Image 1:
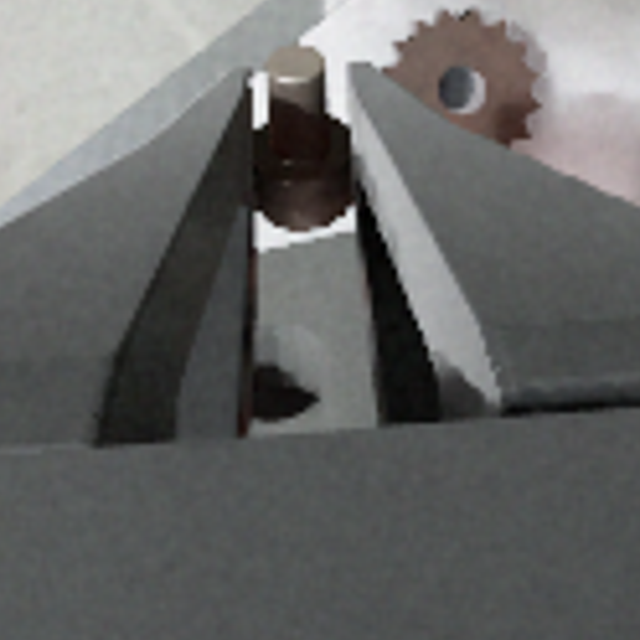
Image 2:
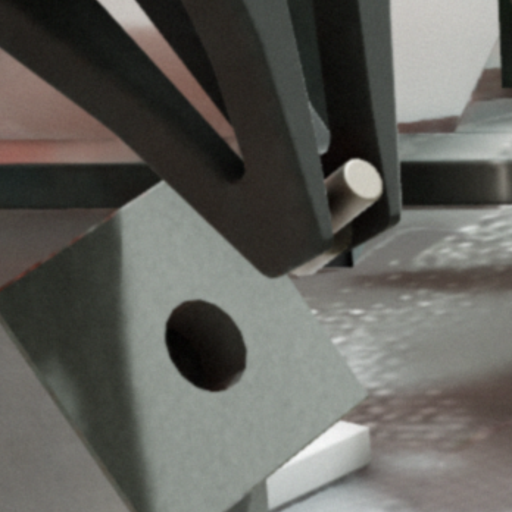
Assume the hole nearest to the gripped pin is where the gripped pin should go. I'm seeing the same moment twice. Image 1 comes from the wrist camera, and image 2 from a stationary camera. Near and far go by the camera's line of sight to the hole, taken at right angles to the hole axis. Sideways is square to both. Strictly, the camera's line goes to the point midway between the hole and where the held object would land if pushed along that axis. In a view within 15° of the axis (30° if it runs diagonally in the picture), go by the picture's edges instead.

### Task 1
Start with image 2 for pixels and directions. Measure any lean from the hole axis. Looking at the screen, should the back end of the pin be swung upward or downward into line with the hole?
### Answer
downward

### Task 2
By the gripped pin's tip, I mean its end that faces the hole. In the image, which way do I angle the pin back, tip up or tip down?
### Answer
Tip up

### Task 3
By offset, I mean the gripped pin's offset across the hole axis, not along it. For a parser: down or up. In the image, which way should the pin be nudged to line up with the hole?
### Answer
down

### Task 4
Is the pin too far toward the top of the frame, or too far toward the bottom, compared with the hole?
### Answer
Too far toward the top

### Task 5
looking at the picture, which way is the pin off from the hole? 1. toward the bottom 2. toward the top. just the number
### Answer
2

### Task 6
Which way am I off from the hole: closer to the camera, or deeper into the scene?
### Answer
Closer to the camera.

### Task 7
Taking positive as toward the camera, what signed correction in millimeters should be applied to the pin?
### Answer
-4.8 mm
